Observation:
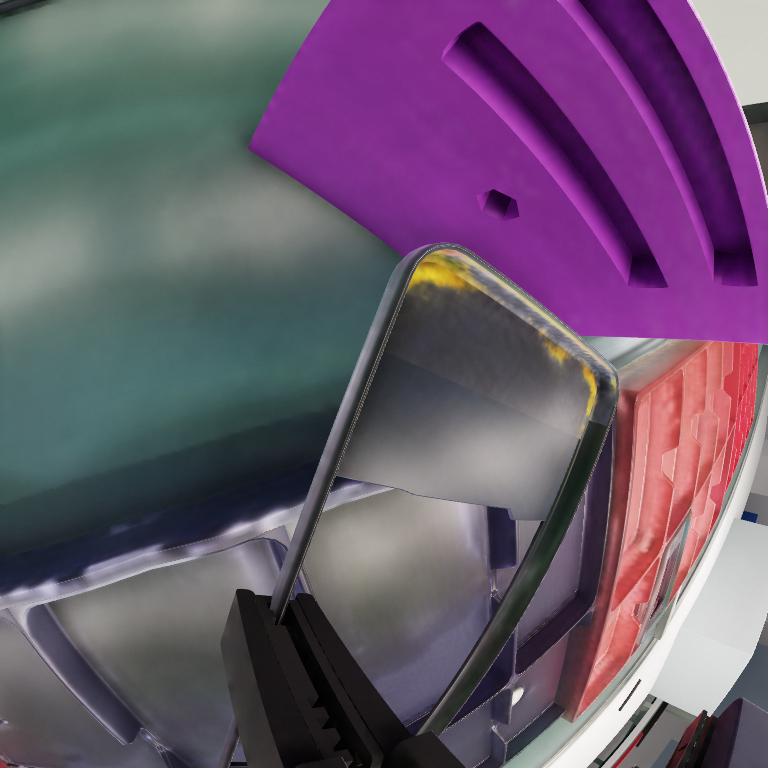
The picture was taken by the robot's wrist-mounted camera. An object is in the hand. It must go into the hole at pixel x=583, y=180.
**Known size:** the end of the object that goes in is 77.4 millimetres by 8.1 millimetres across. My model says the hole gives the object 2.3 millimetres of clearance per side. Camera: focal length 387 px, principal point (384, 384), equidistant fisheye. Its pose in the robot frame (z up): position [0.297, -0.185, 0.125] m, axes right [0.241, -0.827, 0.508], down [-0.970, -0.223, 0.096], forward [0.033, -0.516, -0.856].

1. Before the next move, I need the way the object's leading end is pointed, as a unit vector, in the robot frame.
[0.99, -0.08, 0.10]
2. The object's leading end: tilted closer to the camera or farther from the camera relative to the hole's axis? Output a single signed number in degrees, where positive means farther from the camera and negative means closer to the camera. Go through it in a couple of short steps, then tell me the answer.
If it were straight, the object would be seen about 63° from end-on
It's seen about 73° from end-on
Its rear end leans 73 - 63 = 10° farther from the camera, so its leading end points closer to the camera
=> -10
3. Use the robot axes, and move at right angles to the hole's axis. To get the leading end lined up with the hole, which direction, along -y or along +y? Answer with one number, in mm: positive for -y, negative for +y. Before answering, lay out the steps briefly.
Move right ≈ -0.5 mm, along [-0.14, -0.63, 0.76]
Move farther from the camera ≈ -15.9 mm, along [-0.17, -0.74, -0.65]
y: -0.5 × -0.63 + -15.9 × -0.74 = 12.1 mm
=> -12.1
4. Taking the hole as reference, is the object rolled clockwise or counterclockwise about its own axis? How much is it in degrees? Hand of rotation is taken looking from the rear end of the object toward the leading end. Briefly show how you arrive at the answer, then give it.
Across its leading end, its midline runs from (535, 316) to (562, 318)
Matched to the hole, that would run from (535, 316) to (562, 318)
So it's rolled about 0°
=> 0°
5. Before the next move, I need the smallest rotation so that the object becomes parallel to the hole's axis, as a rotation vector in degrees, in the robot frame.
[1, 6, -8]
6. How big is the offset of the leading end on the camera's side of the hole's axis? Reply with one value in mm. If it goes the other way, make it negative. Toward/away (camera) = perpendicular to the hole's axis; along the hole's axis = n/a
-15.9
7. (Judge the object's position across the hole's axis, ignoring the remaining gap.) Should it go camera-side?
Yes.
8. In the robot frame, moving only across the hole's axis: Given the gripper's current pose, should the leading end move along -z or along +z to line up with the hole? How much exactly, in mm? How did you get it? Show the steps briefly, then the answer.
Move right ≈ -0.5 mm, along [-0.14, -0.63, 0.76]
Move farther from the camera ≈ -15.9 mm, along [-0.17, -0.74, -0.65]
z: -0.5 × 0.76 + -15.9 × -0.65 = 10.0 mm
=> 10.0 mm +z
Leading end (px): (548, 317)
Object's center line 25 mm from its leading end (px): (511, 423)
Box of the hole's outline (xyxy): [447, 23, 665, 288]
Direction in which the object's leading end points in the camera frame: [0.36, -0.93, -0.01]
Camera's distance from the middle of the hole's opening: 9.3 cm
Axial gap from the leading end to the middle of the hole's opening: 28.3 mm
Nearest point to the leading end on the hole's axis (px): (557, 280)
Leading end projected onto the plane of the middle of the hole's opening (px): (574, 224)
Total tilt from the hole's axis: 10°
